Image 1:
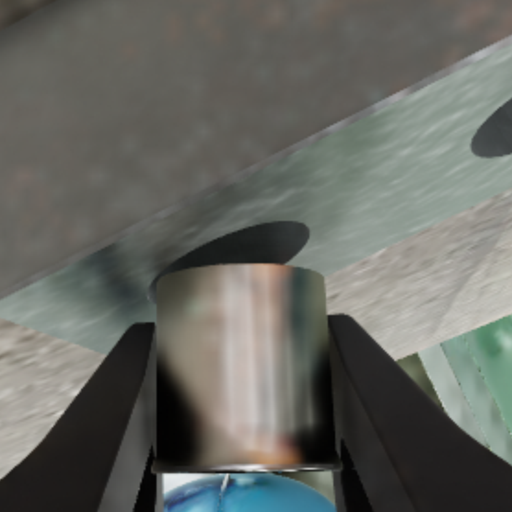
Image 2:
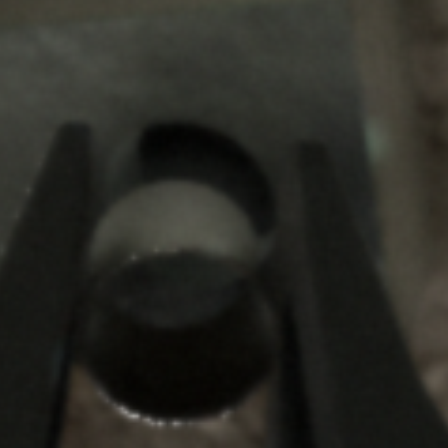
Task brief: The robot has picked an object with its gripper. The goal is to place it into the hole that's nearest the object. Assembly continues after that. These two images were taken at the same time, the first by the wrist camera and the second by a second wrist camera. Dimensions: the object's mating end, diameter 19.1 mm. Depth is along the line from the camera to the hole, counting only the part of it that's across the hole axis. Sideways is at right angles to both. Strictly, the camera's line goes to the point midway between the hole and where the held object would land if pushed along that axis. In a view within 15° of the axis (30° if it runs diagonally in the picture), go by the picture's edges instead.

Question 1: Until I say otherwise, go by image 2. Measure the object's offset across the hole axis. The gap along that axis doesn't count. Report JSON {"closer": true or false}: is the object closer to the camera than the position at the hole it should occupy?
{"closer": false}
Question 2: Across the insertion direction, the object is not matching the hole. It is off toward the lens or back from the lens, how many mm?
Back from the lens, 4.3 mm.
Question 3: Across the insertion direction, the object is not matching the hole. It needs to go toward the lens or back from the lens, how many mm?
Toward the lens, 4.3 mm.
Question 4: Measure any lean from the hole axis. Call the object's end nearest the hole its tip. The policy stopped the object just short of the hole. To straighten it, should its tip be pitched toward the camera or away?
Its tip should be pitched toward the camera.
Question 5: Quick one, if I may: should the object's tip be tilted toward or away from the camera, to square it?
Toward
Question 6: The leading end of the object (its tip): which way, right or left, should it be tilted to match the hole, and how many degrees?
Right, 15°
